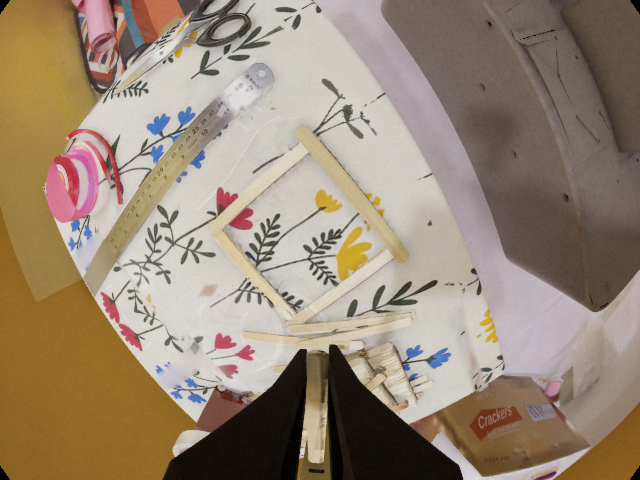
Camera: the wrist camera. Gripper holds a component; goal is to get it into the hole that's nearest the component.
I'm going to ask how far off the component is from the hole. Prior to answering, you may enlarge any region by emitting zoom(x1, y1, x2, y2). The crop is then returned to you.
zoom(270, 380, 370, 480)
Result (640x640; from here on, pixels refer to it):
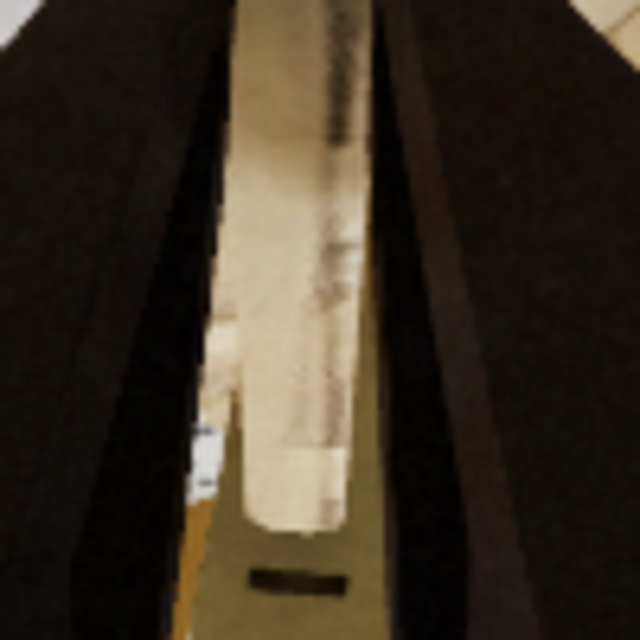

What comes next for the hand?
Swing the component's rear end 9° further from the camera, pivoting on its leading end. Shift the component 3 mm further from the camera. Then slide it straight in.
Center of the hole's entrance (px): [297, 583]
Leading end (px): [295, 525]
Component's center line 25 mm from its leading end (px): [296, 444]
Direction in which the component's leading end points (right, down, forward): [-0.02, 0.93, 0.37]
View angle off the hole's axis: 28°
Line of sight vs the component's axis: 21°
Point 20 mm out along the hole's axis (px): [294, 508]
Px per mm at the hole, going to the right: 8.4
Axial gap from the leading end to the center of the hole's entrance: 21 mm
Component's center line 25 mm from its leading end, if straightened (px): [291, 414]
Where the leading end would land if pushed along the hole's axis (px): [297, 602]
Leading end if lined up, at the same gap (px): [294, 505]
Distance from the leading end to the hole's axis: 3 mm
